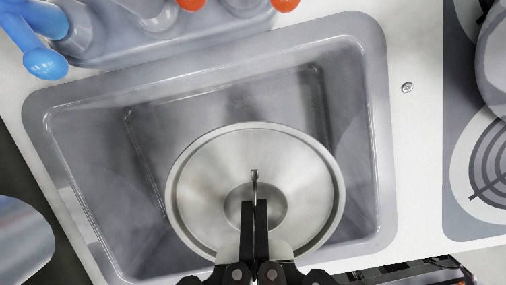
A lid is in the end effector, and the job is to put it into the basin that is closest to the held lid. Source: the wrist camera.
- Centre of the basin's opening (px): [222, 180]
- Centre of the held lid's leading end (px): [255, 200]
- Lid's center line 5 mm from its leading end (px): [255, 204]
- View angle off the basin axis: 28°
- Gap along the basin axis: 11.0 mm
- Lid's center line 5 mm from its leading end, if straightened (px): [255, 204]
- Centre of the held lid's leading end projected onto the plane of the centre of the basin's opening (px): [255, 192]
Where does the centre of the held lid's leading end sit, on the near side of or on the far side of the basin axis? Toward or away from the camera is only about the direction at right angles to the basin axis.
Far side
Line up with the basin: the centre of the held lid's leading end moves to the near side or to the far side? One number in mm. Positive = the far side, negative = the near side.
-5.1
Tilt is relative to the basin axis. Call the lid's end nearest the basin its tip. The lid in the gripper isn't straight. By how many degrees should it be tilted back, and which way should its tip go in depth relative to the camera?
6°, tip away from the camera
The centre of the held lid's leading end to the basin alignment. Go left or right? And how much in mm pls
26.7 mm left
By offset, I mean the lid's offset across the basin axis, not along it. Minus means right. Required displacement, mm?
26.7 mm
